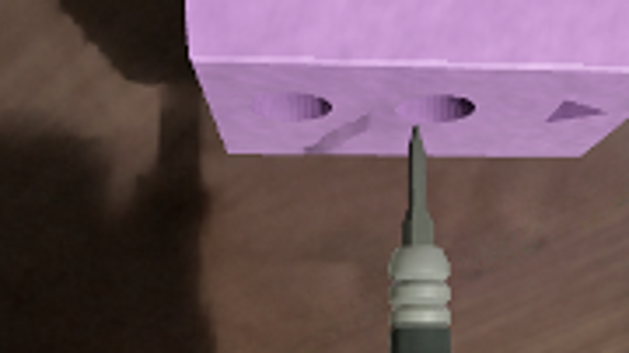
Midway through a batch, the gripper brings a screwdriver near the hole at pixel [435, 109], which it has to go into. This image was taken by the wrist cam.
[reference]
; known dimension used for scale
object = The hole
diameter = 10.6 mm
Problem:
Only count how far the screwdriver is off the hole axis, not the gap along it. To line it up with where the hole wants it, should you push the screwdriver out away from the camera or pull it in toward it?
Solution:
Push out
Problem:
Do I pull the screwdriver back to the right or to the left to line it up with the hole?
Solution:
right
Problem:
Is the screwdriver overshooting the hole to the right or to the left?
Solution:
left
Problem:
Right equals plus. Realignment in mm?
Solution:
3 mm
